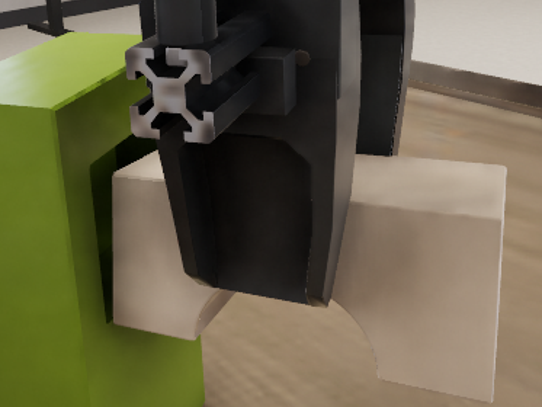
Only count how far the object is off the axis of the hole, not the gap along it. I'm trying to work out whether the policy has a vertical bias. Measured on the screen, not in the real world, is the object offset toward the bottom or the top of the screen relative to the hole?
Bottom
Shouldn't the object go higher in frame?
Yes
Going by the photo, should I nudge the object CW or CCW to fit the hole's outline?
Nudge it 8° CCW.
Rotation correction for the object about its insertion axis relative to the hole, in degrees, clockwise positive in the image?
-8
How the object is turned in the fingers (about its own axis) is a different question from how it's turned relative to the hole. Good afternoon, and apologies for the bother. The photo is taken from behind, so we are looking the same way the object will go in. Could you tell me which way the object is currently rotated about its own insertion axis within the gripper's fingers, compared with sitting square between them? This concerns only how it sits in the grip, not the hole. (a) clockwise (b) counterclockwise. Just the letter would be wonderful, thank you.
a
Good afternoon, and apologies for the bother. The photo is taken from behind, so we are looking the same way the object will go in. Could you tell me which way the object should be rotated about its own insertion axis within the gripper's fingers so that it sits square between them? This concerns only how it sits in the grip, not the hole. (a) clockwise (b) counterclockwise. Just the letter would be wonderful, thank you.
b
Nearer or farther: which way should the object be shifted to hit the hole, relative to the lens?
Nearer
